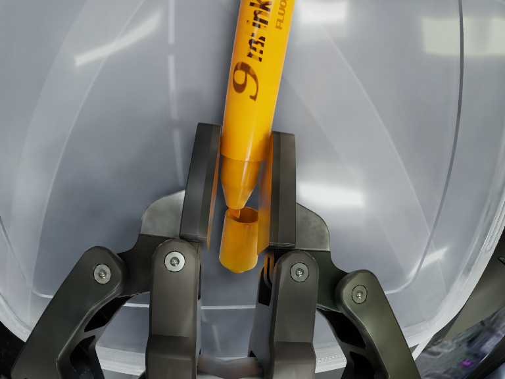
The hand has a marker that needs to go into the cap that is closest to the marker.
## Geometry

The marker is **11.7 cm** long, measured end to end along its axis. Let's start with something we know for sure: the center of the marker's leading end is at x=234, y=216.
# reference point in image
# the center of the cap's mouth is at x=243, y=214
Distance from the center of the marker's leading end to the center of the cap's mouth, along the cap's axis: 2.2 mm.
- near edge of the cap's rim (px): x=243, y=223

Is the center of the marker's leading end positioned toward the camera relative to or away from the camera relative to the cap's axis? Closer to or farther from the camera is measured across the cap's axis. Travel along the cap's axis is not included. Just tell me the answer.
toward

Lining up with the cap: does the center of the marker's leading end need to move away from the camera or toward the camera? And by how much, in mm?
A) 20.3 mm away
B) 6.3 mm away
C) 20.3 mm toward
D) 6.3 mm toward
B
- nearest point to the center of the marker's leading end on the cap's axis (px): x=244, y=210
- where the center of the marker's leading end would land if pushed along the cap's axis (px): x=234, y=221
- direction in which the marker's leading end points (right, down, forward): [-0.16, 0.90, 0.40]
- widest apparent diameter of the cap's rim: 32 px
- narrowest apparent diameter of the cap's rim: 16 px
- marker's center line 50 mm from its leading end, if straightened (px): x=250, y=87

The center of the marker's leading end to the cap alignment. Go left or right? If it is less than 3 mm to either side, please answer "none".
right

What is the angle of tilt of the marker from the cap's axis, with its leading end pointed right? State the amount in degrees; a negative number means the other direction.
-2
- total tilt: 2°
